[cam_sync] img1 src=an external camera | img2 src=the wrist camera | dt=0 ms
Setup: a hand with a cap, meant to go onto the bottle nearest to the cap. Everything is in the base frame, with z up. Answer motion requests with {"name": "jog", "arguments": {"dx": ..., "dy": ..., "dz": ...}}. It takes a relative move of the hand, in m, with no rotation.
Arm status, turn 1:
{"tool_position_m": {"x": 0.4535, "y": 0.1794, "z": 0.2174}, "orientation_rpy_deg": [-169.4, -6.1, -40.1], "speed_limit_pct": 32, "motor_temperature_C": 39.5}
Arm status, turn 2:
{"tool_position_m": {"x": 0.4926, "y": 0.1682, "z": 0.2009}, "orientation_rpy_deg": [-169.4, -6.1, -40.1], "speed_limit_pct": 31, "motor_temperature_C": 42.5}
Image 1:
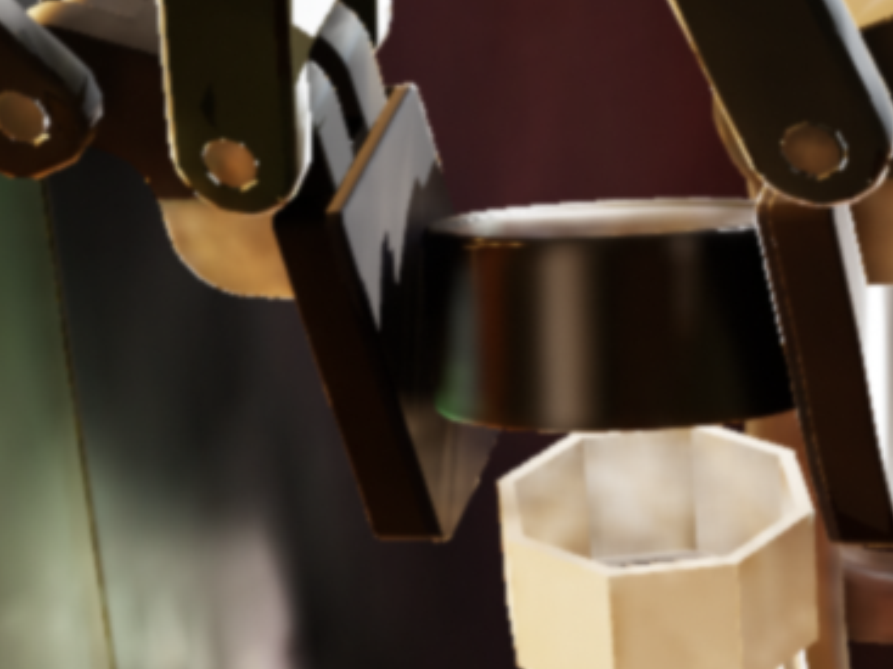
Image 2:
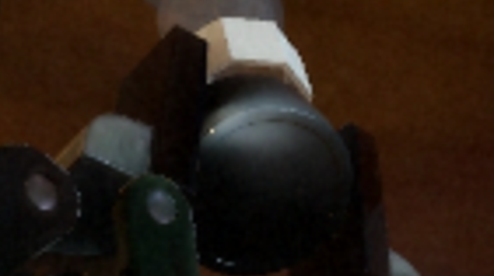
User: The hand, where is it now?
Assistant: {"x": 0.4926, "y": 0.1682, "z": 0.2009}

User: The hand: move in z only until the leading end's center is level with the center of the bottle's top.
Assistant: {"name": "jog", "arguments": {"dx": 0.0000, "dy": 0.0000, "dz": -0.0106}}

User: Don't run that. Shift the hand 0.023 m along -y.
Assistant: {"name": "jog", "arguments": {"dx": 0.0000, "dy": -0.0230, "dz": 0.0000}}

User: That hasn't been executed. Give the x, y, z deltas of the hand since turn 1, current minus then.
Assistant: {"x": 0.0391, "y": -0.0112, "z": -0.0165}
